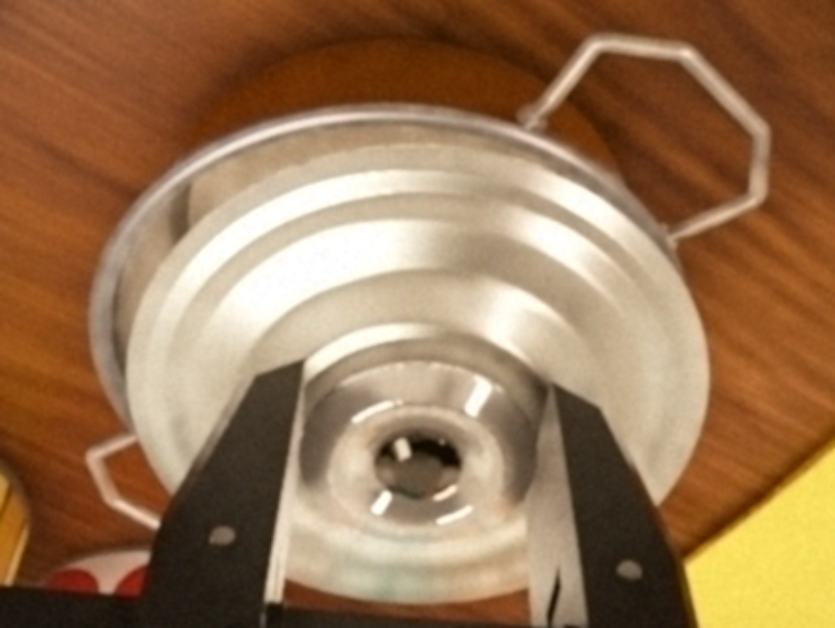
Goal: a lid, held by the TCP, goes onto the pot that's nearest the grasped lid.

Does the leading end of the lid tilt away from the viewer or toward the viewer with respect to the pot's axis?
away

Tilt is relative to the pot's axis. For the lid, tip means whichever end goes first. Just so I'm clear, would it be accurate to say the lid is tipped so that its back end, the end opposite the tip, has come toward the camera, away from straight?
Yes

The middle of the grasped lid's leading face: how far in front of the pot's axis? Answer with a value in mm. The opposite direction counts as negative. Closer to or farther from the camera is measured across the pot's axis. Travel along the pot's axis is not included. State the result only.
0

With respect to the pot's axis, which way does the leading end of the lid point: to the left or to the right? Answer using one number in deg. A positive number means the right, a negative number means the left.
0

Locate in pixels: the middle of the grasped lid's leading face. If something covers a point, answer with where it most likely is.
[419, 398]

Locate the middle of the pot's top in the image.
[393, 362]

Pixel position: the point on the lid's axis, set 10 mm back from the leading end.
[418, 439]

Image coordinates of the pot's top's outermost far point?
[389, 547]

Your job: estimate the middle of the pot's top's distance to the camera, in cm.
19.3 cm

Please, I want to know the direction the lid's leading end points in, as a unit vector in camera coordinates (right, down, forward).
[-0.02, -0.53, 0.85]

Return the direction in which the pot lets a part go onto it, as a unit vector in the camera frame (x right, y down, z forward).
[-0.02, -0.63, 0.77]

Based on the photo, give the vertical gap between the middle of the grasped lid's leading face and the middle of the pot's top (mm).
8

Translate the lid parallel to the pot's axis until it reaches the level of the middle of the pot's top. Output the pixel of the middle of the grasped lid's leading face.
[420, 361]

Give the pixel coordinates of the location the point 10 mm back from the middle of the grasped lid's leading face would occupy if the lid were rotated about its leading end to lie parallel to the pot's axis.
[418, 445]

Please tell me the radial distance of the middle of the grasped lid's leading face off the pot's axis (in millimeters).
4
